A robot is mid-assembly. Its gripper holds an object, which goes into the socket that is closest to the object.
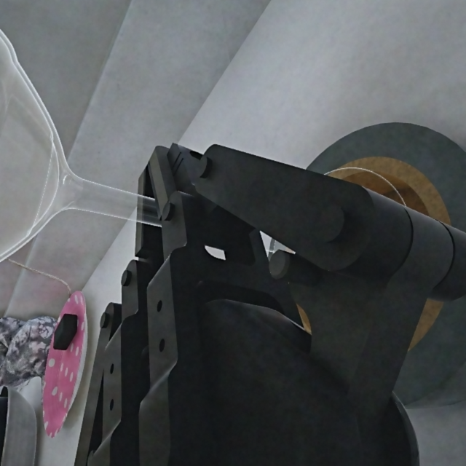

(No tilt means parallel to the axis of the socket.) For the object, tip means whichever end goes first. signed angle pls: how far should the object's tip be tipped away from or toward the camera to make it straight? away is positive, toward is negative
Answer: -2°
